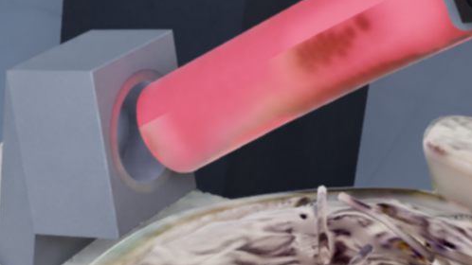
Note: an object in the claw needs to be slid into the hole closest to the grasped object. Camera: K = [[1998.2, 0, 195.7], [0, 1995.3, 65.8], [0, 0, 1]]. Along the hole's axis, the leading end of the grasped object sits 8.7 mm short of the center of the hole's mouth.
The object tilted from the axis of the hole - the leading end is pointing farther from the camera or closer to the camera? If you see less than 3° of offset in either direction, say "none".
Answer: Farther

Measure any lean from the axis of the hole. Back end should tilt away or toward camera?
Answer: away

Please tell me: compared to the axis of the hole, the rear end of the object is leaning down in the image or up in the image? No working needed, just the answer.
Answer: Up

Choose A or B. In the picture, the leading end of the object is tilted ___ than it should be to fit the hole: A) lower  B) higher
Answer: A

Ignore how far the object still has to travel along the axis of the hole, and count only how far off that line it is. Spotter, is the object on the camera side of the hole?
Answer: No

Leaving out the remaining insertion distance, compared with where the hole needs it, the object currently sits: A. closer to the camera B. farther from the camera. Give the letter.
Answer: B

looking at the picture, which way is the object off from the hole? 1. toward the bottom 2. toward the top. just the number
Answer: 2
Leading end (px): (170, 128)
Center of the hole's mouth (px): (146, 132)
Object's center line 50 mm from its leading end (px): (267, 77)
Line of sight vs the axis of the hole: 56°
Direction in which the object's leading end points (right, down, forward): [-0.70, 0.38, 0.61]
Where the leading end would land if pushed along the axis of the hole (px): (151, 127)
